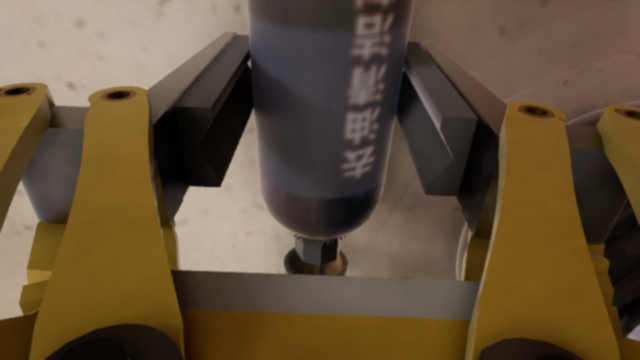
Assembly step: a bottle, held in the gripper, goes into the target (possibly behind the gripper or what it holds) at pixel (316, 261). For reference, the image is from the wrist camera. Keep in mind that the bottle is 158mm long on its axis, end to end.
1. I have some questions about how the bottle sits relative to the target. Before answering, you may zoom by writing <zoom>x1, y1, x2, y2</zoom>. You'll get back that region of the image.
<zoom>230, 90, 450, 310</zoom>
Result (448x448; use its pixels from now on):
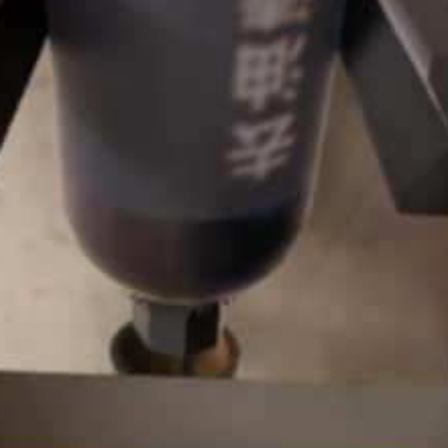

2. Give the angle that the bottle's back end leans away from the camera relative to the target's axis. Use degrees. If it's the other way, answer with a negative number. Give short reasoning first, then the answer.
If it were straight, the bottle would be seen about 53° from end-on
It's seen about 45° from end-on
Its back end leans 53 - 45 = 8° towards the camera, so its leading end points away from the camera
Final answer: -8

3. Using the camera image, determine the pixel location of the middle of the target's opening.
(175, 349)

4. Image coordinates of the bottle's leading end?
(179, 323)

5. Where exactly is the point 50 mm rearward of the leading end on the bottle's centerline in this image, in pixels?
(188, 132)

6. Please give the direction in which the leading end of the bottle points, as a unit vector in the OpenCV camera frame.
[-0.04, 0.82, 0.58]

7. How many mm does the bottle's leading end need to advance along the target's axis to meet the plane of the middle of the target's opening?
7.3 mm

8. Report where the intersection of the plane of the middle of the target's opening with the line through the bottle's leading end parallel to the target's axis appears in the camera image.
(178, 348)
